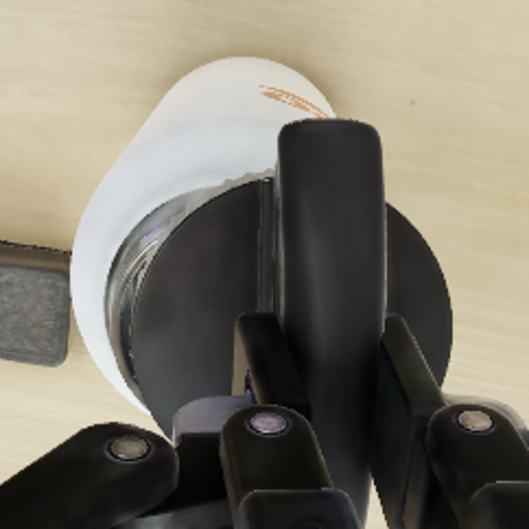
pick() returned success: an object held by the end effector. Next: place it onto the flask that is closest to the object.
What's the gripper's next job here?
Tilt the object's rear end 5 deg left and 7 deg away from the camera, pivoting on its leading end. Shift the object 11.9 mm left and 5.9 mm away from the camera. Then slide it straight on.

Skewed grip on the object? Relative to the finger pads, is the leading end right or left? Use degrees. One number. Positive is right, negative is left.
1
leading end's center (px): x=283, y=318
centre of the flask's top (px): x=231, y=333
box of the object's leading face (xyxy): [132, 166, 429, 460]
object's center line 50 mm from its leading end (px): x=318, y=382
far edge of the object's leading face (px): x=283, y=460
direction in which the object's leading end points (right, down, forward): [0.03, -0.19, 0.98]
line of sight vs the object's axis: 15 deg
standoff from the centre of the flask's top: 6.0 mm
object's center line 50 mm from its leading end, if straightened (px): x=290, y=415
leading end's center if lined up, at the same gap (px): x=231, y=343
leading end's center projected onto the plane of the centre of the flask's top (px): x=283, y=309
